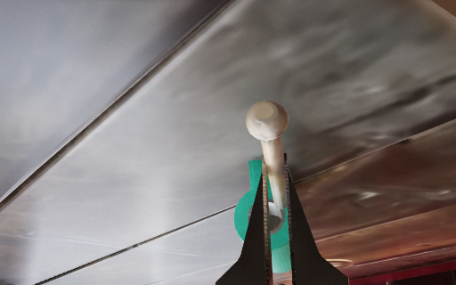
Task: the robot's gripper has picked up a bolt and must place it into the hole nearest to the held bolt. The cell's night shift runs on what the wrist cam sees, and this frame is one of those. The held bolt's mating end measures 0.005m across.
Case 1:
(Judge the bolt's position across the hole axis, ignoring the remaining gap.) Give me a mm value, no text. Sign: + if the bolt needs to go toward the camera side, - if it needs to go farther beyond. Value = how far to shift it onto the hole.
1.5
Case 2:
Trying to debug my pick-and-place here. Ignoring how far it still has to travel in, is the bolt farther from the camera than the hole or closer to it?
Farther
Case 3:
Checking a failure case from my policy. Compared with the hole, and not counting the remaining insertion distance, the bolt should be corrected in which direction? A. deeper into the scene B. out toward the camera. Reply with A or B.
B
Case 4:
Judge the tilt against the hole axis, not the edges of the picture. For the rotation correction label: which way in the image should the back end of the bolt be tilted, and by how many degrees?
Left, 2°
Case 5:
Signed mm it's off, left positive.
-6.2 mm
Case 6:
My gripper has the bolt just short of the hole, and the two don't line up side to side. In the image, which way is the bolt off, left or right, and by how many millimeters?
Right, 6.2 mm
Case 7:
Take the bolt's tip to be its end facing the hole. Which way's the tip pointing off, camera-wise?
Toward the camera.
